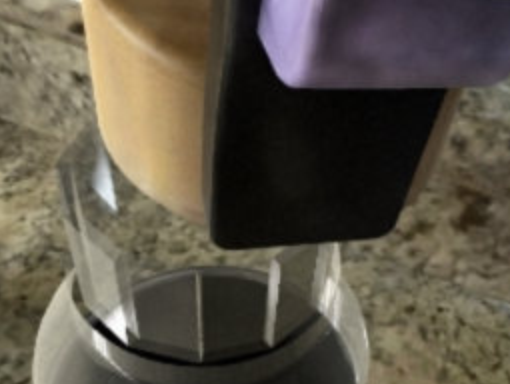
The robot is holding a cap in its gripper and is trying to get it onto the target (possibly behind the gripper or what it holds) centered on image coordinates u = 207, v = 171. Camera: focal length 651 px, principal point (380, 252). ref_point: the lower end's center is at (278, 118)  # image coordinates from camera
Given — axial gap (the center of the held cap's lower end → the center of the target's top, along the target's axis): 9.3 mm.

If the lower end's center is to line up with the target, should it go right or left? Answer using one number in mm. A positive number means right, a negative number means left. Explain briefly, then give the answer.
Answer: Lower end at (278, 118), target at (207, 171)
Gap along the axis ≈ 9.3 mm
Pushed straight on, it lands at (274, 166)
Its miss has a component of 66.1 px right
Scale that way ≈ 6.51 px/mm
Offset = 66.1 / 6.51 = 10.2 mm
So: -10.2
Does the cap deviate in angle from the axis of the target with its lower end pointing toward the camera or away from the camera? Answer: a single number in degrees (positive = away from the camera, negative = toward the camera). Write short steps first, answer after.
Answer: Lower end at (278, 118)
10 mm back along its center line: (284, 61)
If it were straight, that would be at (282, 60)
The difference has a component of 0.8 px toward the camera
At about 4.06 px/mm, that's 0.8 / 4.06 = 0.2 mm
Its top leans asin(0.2 / 10) = 1° that way, so its lower end points away from the camera
So: 1
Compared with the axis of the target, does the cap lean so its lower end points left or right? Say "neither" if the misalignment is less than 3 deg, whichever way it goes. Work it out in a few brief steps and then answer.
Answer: Lower end at (278, 118)
10 mm back along its center line: (284, 61)
If it were straight, that would be at (282, 60)
The difference has a component of 1.5 px right
At about 7.32 px/mm, that's 1.5 / 7.32 = 0.2 mm
Its top leans asin(0.2 / 10) = 1° that way, so its lower end points left
So: neither
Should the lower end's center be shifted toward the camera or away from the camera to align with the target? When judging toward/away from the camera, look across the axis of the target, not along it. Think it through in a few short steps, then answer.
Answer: Lower end at (278, 118), target at (207, 171)
Gap along the axis ≈ 9.3 mm
Pushed straight on, it lands at (274, 166)
Its miss has a component of 8.9 px away from the camera
Scale that way ≈ 4.25 px/mm
Offset = 8.9 / 4.25 = 2.1 mm
So: toward
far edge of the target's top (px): (214, 88)
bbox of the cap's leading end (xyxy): [99, 26, 437, 243]
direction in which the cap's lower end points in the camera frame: [-0.20, 0.64, 0.74]
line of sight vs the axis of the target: 48 deg
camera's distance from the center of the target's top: 10.5 cm
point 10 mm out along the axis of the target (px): (206, 118)
